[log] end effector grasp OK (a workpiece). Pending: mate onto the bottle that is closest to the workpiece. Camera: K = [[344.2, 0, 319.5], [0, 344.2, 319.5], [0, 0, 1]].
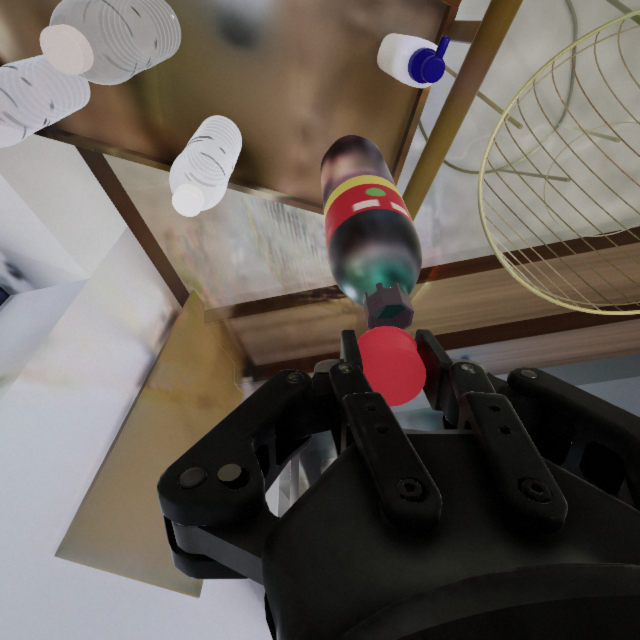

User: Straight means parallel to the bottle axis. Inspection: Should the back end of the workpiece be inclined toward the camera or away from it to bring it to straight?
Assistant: The back end should be inclined 20.9° away from the camera.

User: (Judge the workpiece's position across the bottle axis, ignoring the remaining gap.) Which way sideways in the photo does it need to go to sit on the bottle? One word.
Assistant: right

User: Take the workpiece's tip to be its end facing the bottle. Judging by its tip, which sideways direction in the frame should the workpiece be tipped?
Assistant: Right

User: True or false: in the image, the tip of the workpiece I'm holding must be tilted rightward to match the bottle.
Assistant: True

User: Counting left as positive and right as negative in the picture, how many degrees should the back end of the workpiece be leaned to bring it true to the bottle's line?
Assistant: 3.5°
